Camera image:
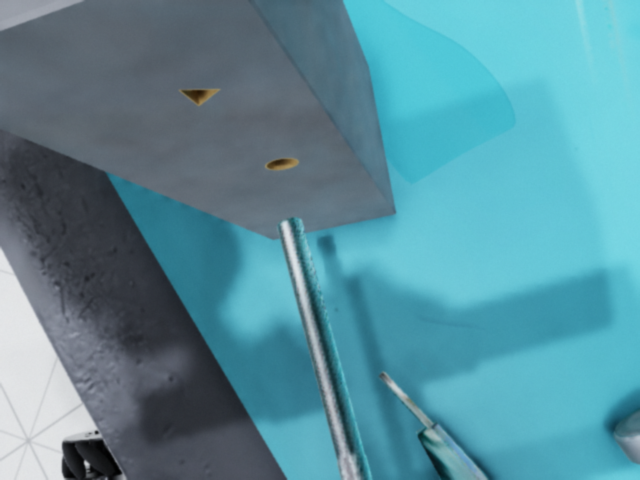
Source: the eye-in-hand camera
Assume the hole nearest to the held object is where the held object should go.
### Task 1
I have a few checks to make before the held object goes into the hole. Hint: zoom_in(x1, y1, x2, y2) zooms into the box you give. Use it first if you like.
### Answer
zoom_in(140, 80, 450, 390)
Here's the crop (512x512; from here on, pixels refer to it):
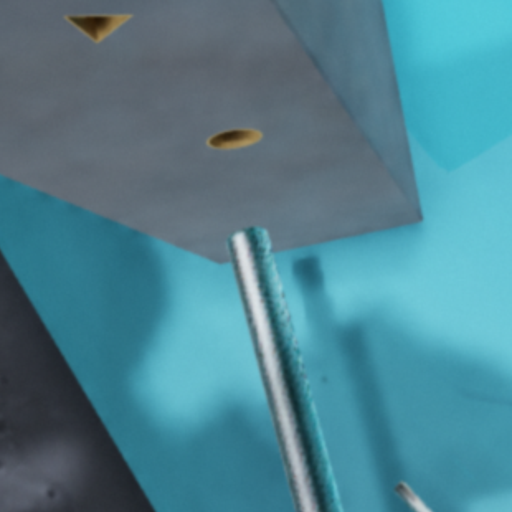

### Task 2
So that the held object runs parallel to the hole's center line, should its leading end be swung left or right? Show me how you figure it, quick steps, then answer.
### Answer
Leading end at [245, 232]
30 mm back along its center line: [309, 475]
If it were straight, that would be at [281, 481]
The difference has a component of 28.0 px right
At about 8.63 px/mm, that's 28.0 / 8.63 = 3.2 mm
Its rear end leans asin(3.2 / 30) = 6° that way, so its leading end points left
Answer: Right

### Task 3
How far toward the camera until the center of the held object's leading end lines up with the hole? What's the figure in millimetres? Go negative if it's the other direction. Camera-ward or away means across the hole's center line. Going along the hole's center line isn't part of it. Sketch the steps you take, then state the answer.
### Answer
Leading end at [245, 232], hole at [234, 139]
Gap along the axis ≈ 10.9 mm
Pushed straight in, it lands at [233, 148]
Its miss has a component of 9.4 px away from the camera
Scale that way ≈ 2.73 px/mm
Offset = 9.4 / 2.73 = 3.4 mm
Answer: 3.4

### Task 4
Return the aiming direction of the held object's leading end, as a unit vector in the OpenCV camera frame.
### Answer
[-0.26, -0.94, 0.21]
